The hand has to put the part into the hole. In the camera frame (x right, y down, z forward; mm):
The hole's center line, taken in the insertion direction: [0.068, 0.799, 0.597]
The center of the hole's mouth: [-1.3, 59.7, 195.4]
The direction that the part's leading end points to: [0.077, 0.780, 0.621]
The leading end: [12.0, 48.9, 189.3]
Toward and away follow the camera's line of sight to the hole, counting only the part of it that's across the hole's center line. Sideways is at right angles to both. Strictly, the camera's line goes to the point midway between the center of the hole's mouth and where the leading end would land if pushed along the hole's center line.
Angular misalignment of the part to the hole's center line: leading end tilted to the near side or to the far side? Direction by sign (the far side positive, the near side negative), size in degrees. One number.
2
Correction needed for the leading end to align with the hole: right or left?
Left
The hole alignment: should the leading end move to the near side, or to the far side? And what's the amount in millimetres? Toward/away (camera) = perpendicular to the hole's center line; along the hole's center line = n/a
Near side, 1 mm
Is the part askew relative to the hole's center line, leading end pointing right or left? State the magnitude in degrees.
Right, 1 degree
